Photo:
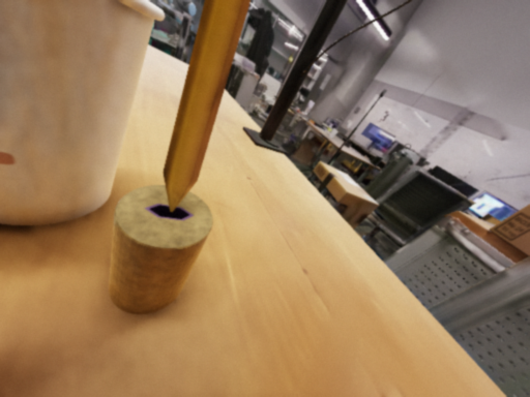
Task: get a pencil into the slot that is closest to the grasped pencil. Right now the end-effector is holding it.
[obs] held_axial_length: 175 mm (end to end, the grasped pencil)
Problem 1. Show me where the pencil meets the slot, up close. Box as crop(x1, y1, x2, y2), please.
crop(80, 90, 230, 240)
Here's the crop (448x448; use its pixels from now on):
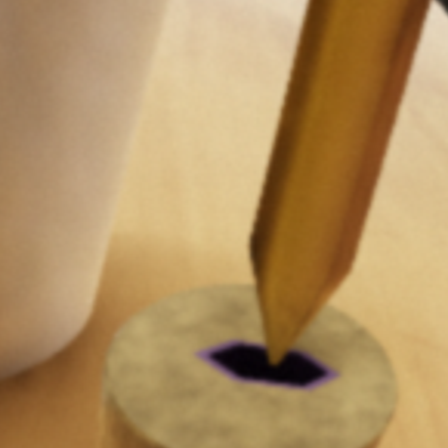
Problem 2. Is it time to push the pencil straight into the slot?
Not yet. Swing the pencil's back end 18° toward the camera, pivoting on its leading end. Then push it straight in.
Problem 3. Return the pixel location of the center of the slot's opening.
[271, 365]
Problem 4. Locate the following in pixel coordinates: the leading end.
[273, 364]
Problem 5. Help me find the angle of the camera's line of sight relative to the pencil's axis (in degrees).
64°
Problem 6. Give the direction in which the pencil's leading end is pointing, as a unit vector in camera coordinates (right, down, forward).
[-0.36, 0.90, 0.24]
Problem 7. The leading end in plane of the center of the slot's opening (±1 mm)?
Yes
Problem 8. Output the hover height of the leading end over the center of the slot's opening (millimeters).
0.5 mm
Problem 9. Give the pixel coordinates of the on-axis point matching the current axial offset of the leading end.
[272, 362]
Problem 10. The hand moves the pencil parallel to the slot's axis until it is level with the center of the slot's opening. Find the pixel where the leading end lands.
[272, 366]
